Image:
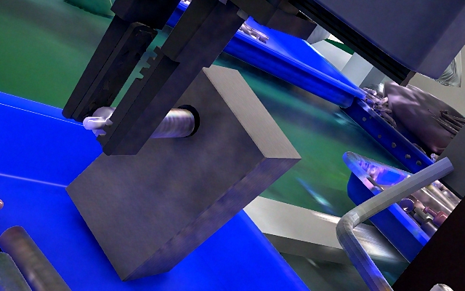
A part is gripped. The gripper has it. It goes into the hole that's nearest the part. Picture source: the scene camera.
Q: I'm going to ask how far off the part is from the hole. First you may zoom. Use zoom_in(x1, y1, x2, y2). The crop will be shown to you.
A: zoom_in(140, 60, 240, 160)
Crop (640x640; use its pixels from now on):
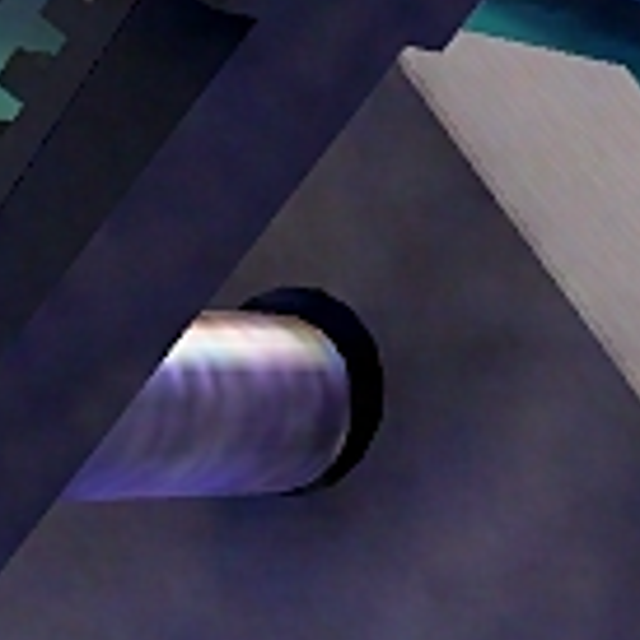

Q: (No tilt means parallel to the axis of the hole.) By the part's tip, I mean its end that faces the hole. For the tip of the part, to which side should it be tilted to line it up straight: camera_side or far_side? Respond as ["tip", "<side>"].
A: ["tip", "camera_side"]

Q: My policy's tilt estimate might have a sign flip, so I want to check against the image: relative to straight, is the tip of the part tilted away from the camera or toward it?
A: The tip is tilted away from the camera.

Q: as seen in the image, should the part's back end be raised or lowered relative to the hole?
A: it should be raised.

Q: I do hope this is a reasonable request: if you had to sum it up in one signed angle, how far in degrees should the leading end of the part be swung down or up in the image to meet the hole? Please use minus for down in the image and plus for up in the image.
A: -3°
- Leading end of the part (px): x=278, y=403
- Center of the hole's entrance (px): x=291, y=391
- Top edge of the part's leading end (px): x=284, y=313
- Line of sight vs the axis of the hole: 30°
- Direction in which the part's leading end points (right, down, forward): [0.41, -0.03, 0.91]
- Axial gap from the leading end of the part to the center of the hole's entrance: 2 mm
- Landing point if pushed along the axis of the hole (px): x=291, y=404
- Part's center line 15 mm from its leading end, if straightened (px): x=146, y=391
